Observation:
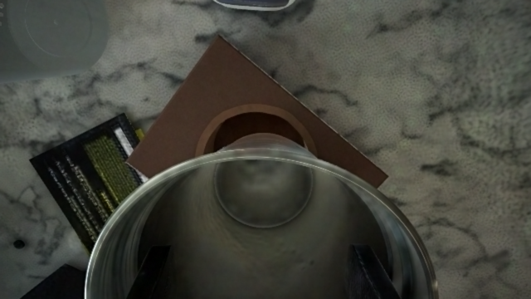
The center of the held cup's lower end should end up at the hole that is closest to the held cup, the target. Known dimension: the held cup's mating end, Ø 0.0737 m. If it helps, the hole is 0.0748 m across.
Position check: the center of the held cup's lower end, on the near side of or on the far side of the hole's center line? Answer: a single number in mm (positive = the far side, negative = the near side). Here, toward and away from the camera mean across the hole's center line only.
5.5
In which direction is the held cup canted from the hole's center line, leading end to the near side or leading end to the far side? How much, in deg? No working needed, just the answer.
0°
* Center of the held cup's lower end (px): x=264, y=180
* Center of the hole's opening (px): x=256, y=165
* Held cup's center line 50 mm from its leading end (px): x=263, y=212
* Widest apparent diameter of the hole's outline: 108 px
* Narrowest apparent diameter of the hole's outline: 103 px
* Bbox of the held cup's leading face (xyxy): [216, 133, 312, 224]
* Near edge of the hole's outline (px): x=264, y=111
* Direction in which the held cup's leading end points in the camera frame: [0.00, -0.22, 0.97]
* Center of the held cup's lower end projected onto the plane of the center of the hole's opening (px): x=265, y=174
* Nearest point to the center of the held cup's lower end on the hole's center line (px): x=255, y=170
